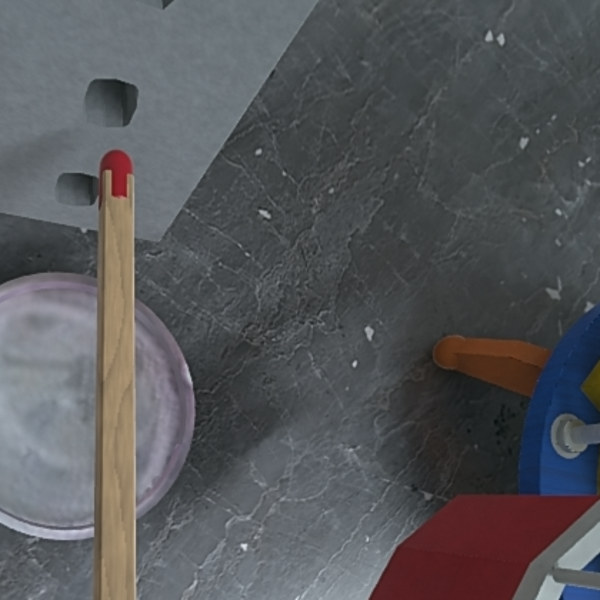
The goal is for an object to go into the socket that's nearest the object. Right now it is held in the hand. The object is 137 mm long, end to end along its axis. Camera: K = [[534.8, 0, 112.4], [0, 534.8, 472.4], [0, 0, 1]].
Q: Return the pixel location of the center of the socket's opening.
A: x=110, y=104
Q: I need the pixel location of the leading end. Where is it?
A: x=116, y=155
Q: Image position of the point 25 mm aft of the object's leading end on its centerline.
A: x=115, y=255
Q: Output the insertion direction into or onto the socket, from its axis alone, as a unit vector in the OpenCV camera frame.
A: [-0.06, -0.97, 0.23]
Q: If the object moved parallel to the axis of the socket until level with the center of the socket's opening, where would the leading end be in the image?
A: x=111, y=87
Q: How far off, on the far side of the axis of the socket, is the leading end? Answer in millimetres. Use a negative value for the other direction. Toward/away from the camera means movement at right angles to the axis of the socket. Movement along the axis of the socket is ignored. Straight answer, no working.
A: -4
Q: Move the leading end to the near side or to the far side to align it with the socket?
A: far side
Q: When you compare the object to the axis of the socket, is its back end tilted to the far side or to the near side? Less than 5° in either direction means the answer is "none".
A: none
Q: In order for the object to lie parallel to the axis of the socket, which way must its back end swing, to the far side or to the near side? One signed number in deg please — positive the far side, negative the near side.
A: 2
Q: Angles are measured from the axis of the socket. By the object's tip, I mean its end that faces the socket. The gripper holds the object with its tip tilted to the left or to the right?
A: The tip is tilted to the right.
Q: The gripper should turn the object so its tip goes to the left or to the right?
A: So the tip goes to the left.
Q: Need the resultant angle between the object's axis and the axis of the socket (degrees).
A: 4°
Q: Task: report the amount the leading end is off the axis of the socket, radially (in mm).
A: 4 mm
